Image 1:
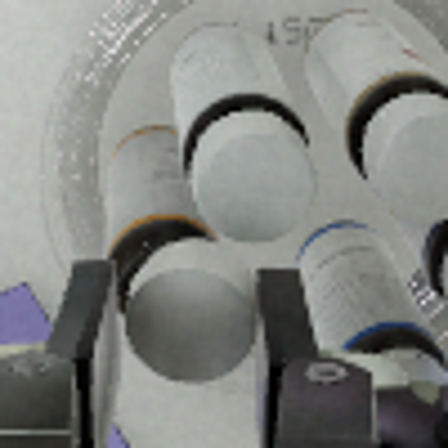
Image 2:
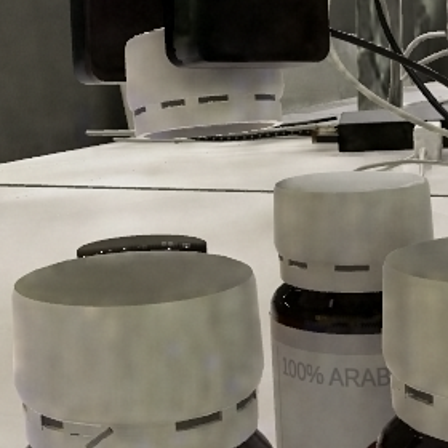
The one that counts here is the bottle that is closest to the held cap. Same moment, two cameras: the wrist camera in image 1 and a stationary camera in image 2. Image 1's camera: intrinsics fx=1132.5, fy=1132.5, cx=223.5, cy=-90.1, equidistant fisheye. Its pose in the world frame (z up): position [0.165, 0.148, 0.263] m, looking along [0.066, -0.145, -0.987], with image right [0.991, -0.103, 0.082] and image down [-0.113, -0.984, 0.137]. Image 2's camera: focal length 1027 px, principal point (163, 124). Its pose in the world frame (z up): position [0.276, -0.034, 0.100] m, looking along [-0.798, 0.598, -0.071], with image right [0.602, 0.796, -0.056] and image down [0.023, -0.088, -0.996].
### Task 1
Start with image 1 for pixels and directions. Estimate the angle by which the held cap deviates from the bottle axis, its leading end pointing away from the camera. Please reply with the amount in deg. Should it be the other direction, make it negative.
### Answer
4
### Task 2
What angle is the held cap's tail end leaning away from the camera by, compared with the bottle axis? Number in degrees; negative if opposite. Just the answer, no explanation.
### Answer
-4
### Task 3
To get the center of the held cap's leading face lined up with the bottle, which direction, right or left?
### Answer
Left
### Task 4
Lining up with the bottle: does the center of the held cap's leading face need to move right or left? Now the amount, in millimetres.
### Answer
Left, 5.2 mm
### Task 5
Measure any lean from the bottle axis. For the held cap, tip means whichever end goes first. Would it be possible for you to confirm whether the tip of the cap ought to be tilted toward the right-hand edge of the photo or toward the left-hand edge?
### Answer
It ought to be tilted toward the left-hand edge.
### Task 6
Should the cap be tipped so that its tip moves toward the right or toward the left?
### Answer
Its tip should move toward the left.
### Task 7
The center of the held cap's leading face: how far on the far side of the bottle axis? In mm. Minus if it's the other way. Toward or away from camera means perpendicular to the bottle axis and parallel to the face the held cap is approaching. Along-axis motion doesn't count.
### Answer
-8.9
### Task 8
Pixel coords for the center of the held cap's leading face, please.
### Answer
(197, 293)
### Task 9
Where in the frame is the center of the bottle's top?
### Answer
(168, 300)
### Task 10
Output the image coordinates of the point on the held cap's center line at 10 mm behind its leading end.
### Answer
(191, 318)
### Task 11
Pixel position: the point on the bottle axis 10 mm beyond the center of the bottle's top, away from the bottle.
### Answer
(170, 326)
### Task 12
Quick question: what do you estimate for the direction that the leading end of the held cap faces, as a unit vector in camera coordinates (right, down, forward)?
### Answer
[0.08, -0.08, 0.99]
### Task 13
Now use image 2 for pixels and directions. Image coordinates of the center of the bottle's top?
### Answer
(141, 246)
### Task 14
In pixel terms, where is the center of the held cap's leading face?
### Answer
(209, 130)
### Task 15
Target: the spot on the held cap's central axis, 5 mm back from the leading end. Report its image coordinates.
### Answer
(205, 95)
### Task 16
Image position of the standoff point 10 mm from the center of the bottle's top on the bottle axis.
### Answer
(137, 175)
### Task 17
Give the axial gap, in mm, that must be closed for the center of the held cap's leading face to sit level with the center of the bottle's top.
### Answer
15.6 mm
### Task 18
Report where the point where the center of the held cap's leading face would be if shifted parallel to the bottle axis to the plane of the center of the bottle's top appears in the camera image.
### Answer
(214, 241)
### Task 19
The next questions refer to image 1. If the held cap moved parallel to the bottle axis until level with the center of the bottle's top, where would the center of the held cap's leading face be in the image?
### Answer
(192, 255)
